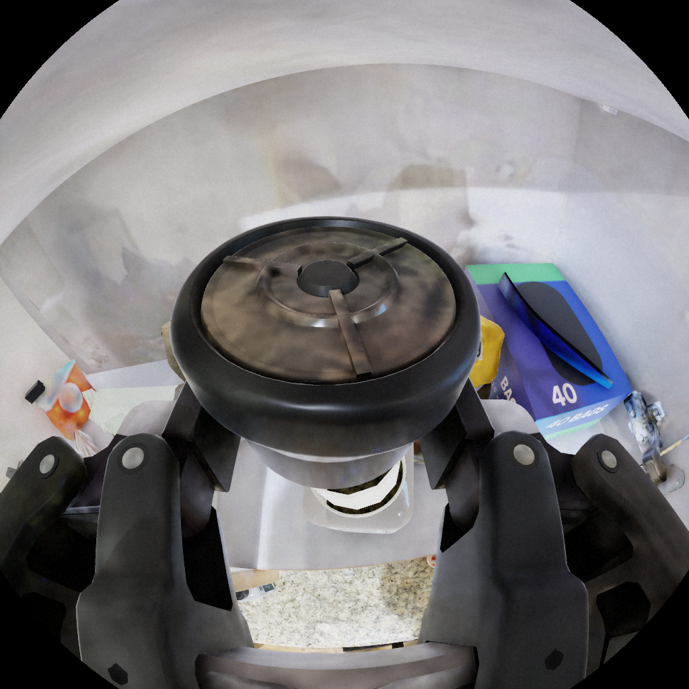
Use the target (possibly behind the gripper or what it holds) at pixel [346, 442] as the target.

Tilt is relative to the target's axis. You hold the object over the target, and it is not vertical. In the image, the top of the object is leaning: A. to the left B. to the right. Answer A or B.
B
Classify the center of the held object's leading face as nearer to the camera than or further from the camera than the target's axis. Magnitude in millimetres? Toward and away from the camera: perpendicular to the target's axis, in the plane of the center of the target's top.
0.4 mm nearer
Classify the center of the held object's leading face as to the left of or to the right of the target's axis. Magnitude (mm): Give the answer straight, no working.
0.2 mm left
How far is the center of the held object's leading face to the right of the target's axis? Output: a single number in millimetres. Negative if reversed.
-0.2
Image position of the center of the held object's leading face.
(330, 401)
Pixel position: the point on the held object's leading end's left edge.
(242, 421)
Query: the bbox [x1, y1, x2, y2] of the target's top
[290, 393, 403, 497]
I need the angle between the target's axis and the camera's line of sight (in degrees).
21
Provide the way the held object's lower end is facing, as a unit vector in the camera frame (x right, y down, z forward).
[-0.02, 0.69, 0.73]
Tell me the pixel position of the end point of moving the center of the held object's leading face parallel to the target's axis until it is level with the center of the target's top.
(346, 443)
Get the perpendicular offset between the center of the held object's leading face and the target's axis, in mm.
0.4
